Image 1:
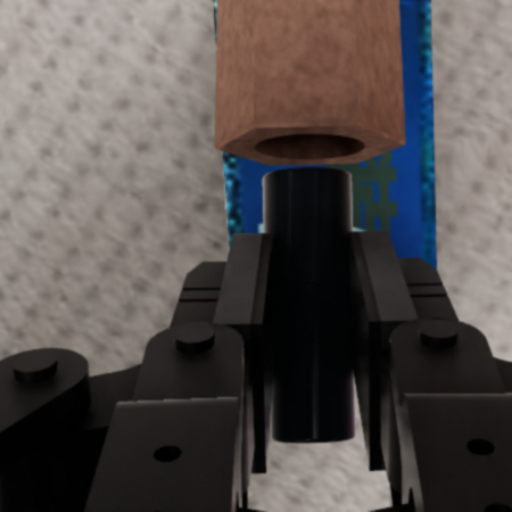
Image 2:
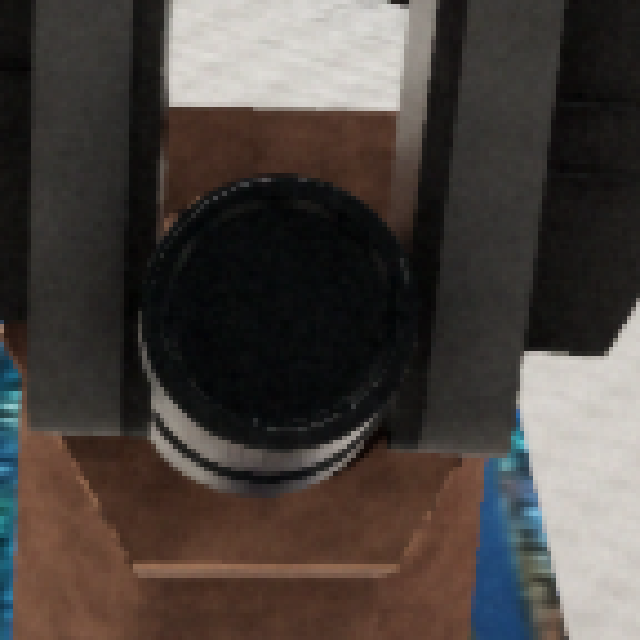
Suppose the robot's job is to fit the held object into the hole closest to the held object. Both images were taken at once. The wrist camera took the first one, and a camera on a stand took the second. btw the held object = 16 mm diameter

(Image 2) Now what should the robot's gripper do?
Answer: Move the held object 2.5 mm up in the image. Then push it straight in.
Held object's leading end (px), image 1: [307, 175]
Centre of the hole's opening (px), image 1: [309, 147]
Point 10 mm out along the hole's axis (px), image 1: [310, 203]
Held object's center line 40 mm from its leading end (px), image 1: [312, 413]
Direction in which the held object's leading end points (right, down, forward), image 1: [-0.02, -0.95, 0.30]
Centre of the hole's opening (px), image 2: [267, 336]
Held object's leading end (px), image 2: [257, 369]
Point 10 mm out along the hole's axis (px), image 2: [270, 322]
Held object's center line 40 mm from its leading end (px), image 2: [277, 318]
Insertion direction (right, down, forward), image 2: [-0.10, 0.04, 0.99]
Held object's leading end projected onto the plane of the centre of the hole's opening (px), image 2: [256, 375]
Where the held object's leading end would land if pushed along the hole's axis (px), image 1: [306, 150]
